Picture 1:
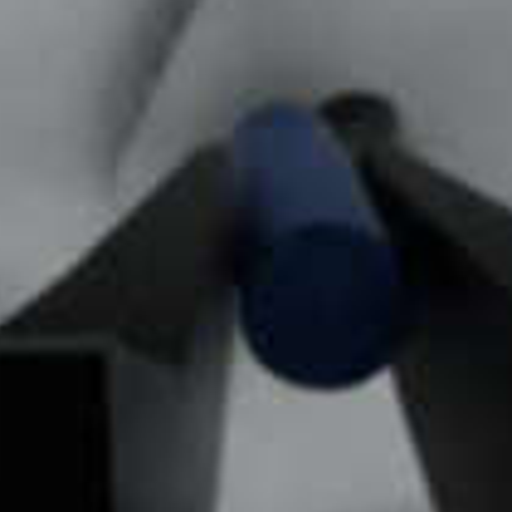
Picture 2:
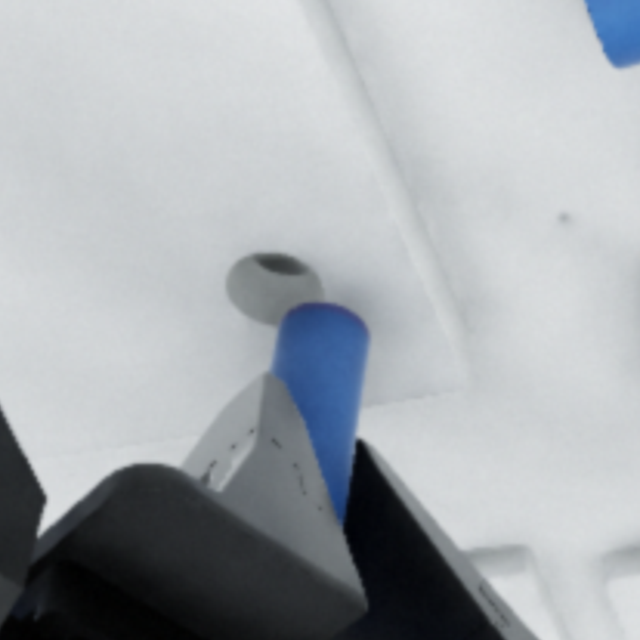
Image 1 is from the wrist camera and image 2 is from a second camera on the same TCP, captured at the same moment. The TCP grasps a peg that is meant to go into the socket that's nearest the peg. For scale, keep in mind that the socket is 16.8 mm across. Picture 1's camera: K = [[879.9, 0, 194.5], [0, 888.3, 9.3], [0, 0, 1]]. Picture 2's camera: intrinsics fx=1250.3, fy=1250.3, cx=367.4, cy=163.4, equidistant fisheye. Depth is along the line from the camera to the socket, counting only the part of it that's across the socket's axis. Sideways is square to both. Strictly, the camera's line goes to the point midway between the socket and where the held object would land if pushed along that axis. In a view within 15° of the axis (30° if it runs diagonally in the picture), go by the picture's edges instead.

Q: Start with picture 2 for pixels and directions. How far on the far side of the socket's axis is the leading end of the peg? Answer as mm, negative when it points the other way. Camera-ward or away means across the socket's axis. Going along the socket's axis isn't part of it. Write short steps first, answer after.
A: Picture 2: leading end at [324, 334], socket at [274, 291]
Picture 1: leading end at [281, 154], socket at [357, 147]
Let g be the gap along the axis, d the offset away from picture 2's camera, and s the offset to the right in picture 2
s ≈ 9.9 mm
In picture 2 it looks 5.3 mm out along the axis: 0.68 g + 0.73 d - 0.02 s = 5.3
In picture 1 it looks -4.7 mm out along the axis: 0.31 g - 0.95 d + 0.02 s = -4.7
Solving: g = 1.9 mm, d = 5.8 mm
Answer: 5.8

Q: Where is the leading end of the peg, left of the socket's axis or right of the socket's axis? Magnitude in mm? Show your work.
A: Leading end at [324, 334], socket at [274, 291]
Gap along the axis ≈ 1.9 mm
Pushed straight in, it lands at [326, 327]
Its miss has a component of 57.8 px right
Scale that way ≈ 5.86 px/mm
Offset = 57.8 / 5.86 = 9.9 mm
Answer: 9.9 mm right
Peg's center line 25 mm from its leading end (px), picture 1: [301, 213]
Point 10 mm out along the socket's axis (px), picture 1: [369, 167]
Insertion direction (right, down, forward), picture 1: [0.02, -0.11, 0.99]
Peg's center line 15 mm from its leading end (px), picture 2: [311, 397]
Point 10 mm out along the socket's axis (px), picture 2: [264, 331]
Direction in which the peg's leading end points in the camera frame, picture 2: [0.11, -0.58, 0.81]
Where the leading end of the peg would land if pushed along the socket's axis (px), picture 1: [280, 150]

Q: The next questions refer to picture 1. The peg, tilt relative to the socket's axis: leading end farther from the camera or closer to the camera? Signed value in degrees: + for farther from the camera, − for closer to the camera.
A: -1
